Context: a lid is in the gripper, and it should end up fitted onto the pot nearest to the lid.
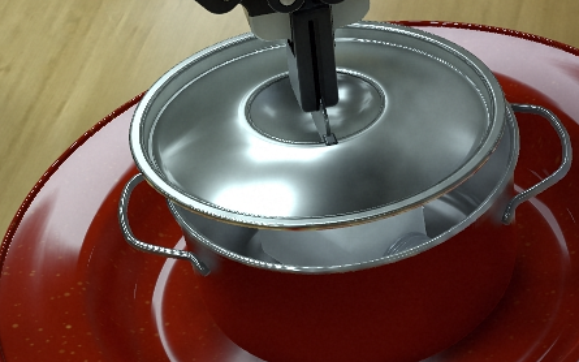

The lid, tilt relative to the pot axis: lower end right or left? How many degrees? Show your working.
Lower end at [317, 128]
10 mm back along its center line: [315, 102]
If it were straight, that would be at [313, 104]
The difference has a component of 2.0 px right
At about 3.1 px/mm, that's 2.0 / 3.1 = 0.6 mm
Its top leans asin(0.6 / 10) = 3° that way, so its lower end points left
Answer: Left, 3°
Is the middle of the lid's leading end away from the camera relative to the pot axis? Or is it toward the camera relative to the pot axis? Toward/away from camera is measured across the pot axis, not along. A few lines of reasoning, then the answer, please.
Lower end at [317, 128], pot at [337, 147]
Gap along the axis ≈ 16.5 mm
Pushed straight on, it lands at [324, 167]
Its miss has a component of 17.2 px toward the camera
Scale that way ≈ 1.86 px/mm
Offset = 17.2 / 1.86 = 9.2 mm
Answer: Toward
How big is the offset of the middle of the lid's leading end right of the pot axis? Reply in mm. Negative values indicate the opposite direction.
-5.5
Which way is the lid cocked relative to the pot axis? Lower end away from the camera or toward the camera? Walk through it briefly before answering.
Lower end at [317, 128]
10 mm back along its center line: [315, 102]
If it were straight, that would be at [313, 104]
The difference has a component of 1.4 px away from the camera
At about 1.85 px/mm, that's 1.4 / 1.85 = 0.8 mm
Its top leans asin(0.8 / 10) = 5° that way, so its lower end points toward the camera
Answer: Toward
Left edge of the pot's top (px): [160, 178]
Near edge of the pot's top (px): [359, 267]
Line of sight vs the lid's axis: 57°
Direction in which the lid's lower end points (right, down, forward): [0.10, 0.83, 0.55]
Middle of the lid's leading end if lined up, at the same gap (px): [331, 108]
